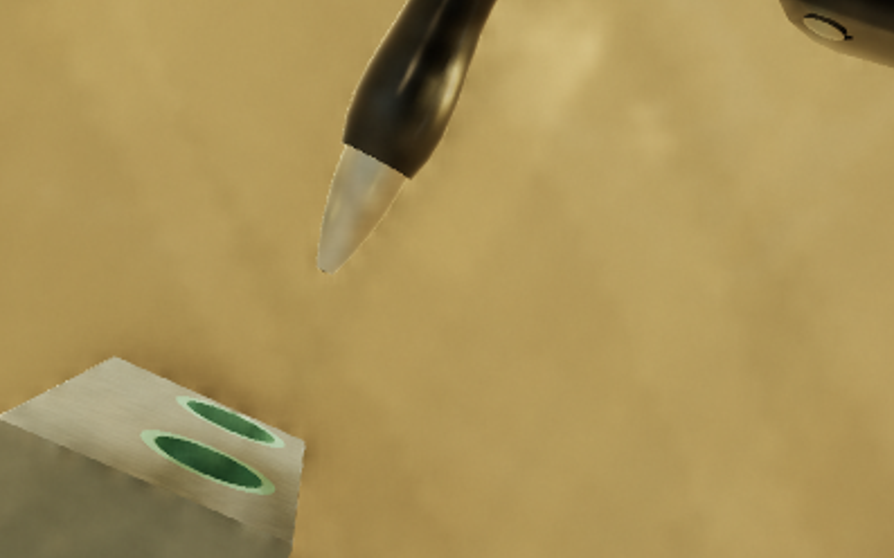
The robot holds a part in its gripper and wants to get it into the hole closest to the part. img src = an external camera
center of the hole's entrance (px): [209, 461]
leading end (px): [323, 272]
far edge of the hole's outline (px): [214, 451]
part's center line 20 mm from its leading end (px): [386, 140]
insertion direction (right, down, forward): [-0.43, 0.89, 0.16]
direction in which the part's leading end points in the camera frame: [-0.46, 0.87, 0.20]
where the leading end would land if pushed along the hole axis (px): [230, 479]
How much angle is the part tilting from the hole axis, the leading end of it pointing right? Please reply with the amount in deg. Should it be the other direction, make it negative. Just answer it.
-1.1
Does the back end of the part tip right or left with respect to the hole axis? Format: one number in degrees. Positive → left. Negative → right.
-1.1
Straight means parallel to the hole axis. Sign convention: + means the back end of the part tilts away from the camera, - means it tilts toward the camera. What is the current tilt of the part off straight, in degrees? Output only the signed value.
-2.7
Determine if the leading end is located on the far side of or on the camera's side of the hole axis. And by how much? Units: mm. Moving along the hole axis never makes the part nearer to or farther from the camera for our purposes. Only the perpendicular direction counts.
5.2 mm to the camera's side
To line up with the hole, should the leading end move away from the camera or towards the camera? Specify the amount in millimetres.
5.2 mm away
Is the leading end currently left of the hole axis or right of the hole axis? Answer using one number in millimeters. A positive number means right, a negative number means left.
3.9
